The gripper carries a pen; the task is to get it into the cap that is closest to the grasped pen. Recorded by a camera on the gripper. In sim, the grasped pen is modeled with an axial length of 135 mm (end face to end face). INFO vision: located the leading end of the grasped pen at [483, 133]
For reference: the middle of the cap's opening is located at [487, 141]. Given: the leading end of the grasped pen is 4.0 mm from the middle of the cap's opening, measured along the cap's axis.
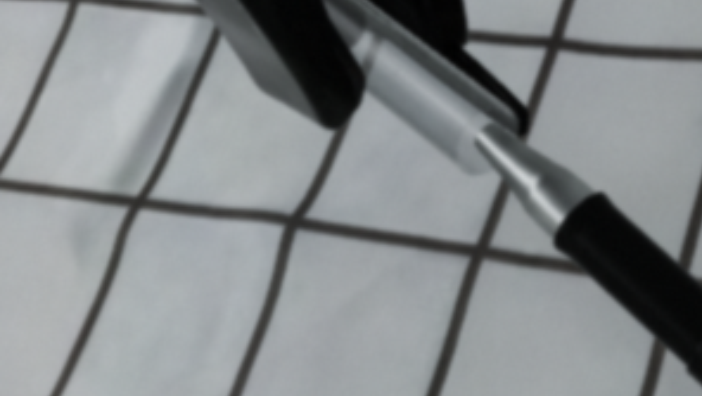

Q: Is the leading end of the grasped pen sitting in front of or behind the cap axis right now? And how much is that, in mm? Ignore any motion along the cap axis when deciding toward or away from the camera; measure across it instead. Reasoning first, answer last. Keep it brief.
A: Leading end at [483, 133], cap at [487, 141]
Gap along the axis ≈ 4.0 mm
Pushed straight in, it lands at [462, 116]
Its miss has a component of 35.2 px toward the viewer
Scale that way ≈ 5.76 px/mm
Offset = 35.2 / 5.76 = 6.1 mm
Answer: In front, 6.1 mm
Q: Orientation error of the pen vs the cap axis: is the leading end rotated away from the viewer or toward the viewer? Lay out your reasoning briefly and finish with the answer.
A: If it were straight, the pen would be seen about 49° from end-on
It's seen about 67° from end-on
Its back end leans 67 - 49 = 18° away from the viewer, so its leading end points toward the viewer
Answer: Toward
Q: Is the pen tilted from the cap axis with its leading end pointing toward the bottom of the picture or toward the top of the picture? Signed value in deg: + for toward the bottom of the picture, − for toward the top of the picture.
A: -4
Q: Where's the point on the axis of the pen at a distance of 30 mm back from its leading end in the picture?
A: [670, 303]
